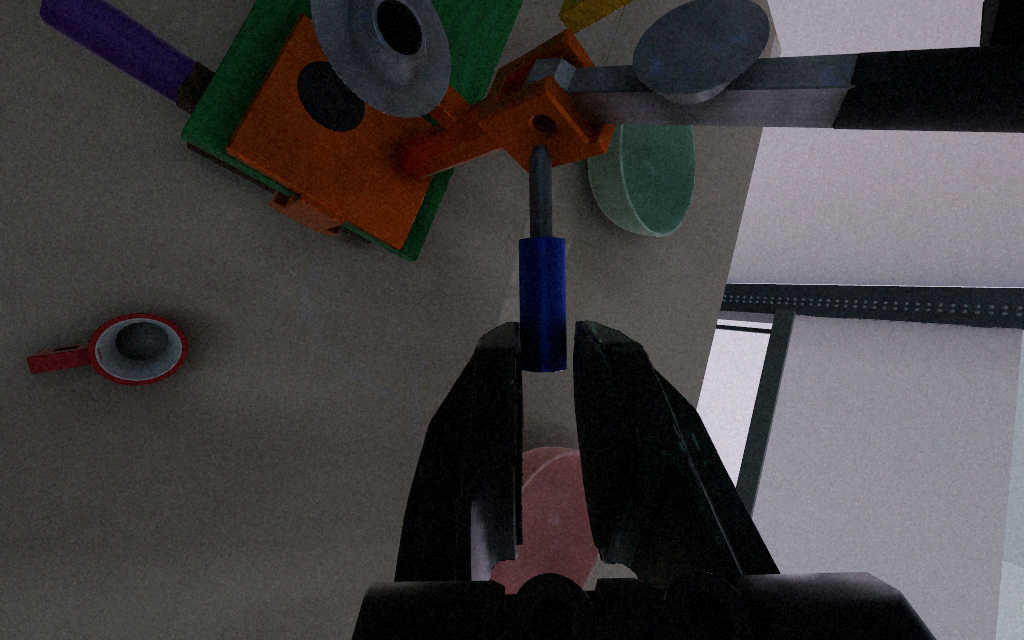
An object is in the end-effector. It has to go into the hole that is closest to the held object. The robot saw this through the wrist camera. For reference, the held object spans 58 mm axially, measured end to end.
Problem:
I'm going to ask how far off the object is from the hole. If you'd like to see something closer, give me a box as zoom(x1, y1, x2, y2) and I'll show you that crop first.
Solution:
zoom(390, 60, 600, 270)
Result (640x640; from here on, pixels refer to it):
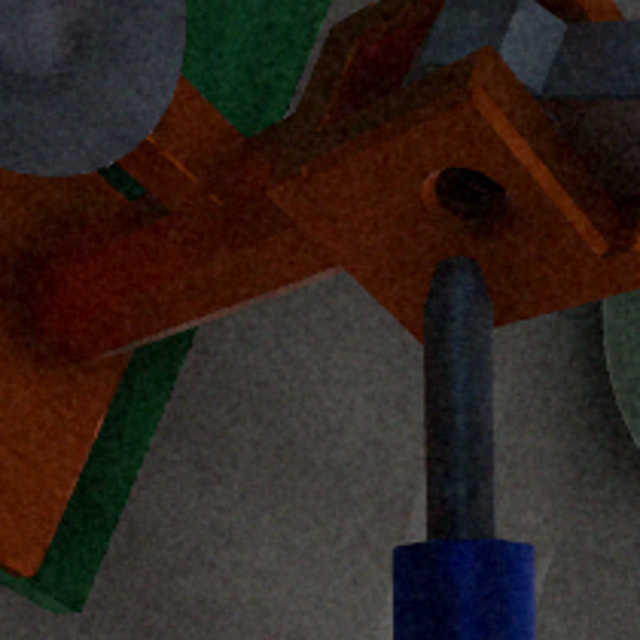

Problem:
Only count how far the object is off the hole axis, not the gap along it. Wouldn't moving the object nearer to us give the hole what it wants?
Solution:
Yes

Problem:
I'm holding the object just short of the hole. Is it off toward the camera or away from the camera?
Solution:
It's off away from the camera.

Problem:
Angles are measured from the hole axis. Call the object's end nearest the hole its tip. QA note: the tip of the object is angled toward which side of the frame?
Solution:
Left

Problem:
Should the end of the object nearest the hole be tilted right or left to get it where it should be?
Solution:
right

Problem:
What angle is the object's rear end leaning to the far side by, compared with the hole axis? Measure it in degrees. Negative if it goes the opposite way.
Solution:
10

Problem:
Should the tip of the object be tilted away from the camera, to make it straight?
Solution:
Yes
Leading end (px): (457, 262)
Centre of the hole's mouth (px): (468, 203)
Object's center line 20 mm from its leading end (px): (460, 498)
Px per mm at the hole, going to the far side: 7.9
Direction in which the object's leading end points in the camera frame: [-0.02, -1.00, -0.04]
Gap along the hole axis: 3 mm
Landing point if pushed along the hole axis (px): (468, 233)
